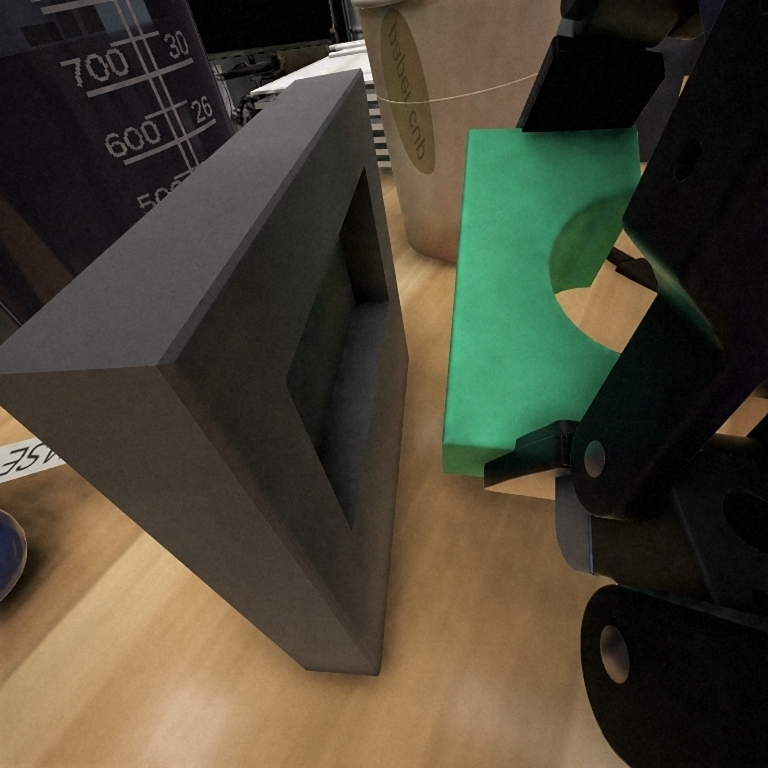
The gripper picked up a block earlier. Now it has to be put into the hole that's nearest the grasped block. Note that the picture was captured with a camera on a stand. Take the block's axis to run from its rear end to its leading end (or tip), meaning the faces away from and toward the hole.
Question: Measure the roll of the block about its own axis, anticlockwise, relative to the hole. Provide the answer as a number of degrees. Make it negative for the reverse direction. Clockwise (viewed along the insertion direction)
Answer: +25

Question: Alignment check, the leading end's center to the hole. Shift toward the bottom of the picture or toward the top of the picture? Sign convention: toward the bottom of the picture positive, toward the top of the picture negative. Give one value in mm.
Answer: +1.9

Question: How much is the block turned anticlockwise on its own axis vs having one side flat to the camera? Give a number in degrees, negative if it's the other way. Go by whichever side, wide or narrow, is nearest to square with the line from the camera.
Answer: -29

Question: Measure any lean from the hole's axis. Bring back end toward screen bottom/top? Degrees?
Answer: Toward screen top, 7°

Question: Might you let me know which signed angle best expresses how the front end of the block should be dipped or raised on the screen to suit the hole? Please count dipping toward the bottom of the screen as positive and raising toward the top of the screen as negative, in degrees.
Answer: +7°

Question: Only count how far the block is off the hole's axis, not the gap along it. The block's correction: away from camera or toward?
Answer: Toward the camera.

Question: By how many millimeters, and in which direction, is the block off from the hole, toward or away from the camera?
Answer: 11.4 mm away from the camera
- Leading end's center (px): [454, 308]
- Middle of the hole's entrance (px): [359, 323]
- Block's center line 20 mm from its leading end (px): [542, 312]
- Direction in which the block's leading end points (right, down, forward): [-0.98, -0.07, 0.17]
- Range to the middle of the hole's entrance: 9.8 cm
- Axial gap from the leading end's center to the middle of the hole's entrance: 21.1 mm
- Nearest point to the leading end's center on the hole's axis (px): [454, 317]
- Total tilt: 7°
